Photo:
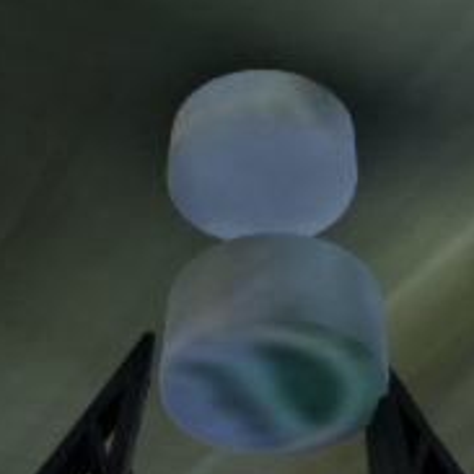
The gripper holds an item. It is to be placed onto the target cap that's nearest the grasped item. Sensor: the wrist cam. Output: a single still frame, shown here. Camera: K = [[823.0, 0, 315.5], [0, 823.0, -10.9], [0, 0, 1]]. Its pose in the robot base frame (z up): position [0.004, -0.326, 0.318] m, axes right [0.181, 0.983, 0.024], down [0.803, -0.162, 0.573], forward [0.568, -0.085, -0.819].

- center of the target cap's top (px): [261, 187]
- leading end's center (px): [275, 305]
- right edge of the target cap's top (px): [356, 189]
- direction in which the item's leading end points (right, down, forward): [-0.03, -0.51, 0.86]
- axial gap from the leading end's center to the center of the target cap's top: 23.4 mm
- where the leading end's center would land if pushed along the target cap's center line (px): [278, 188]
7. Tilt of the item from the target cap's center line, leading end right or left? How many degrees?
0°
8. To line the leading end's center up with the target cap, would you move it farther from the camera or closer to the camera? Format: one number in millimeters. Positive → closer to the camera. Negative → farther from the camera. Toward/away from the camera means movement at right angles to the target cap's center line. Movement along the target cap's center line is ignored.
0.2
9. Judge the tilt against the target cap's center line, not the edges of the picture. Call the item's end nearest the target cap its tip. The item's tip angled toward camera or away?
away
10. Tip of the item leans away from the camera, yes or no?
Yes
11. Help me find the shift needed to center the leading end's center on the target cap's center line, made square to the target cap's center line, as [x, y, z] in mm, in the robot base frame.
[-0.8, -2.8, 0.0]
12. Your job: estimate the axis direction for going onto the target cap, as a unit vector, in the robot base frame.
[0.00, 0.00, -1.00]
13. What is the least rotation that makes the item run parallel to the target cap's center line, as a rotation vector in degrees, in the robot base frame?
[1, 4, 0]
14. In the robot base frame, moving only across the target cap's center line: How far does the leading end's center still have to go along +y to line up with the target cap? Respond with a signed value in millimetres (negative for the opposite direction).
-2.8
